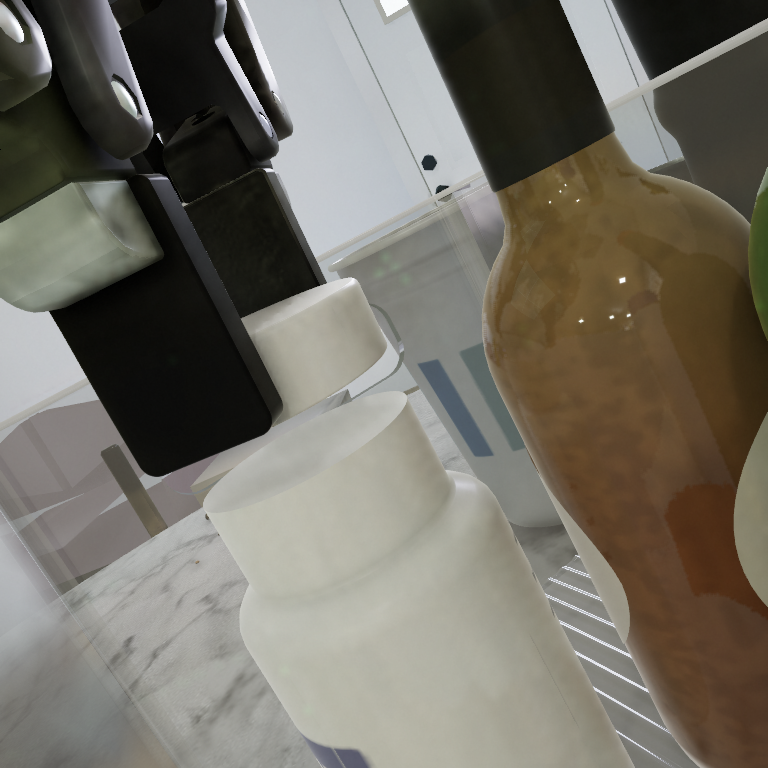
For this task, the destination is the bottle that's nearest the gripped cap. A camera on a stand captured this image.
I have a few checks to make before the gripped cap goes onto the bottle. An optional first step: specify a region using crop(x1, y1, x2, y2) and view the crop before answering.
crop(0, 130, 460, 590)
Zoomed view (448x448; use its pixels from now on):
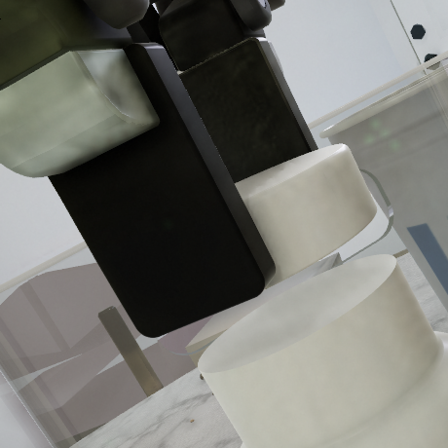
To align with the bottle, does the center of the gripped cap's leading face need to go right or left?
right
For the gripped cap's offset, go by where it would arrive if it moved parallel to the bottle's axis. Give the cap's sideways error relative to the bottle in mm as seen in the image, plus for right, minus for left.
-1.7 mm
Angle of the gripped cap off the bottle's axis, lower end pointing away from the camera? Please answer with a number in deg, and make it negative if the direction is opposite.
2.2
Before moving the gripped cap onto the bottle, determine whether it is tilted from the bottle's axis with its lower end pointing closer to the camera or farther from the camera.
farther
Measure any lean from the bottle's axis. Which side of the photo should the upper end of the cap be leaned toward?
The left.
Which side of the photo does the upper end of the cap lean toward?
The right.
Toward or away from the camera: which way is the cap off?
Away from the camera
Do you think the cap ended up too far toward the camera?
No
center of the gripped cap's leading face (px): [261, 262]
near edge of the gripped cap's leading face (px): [273, 287]
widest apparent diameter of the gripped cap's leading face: 264 px
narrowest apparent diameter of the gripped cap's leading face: 47 px
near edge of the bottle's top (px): [312, 332]
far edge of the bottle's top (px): [286, 289]
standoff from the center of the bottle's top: 10.3 mm
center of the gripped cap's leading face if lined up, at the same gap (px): [270, 259]
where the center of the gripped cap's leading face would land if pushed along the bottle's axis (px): [288, 310]
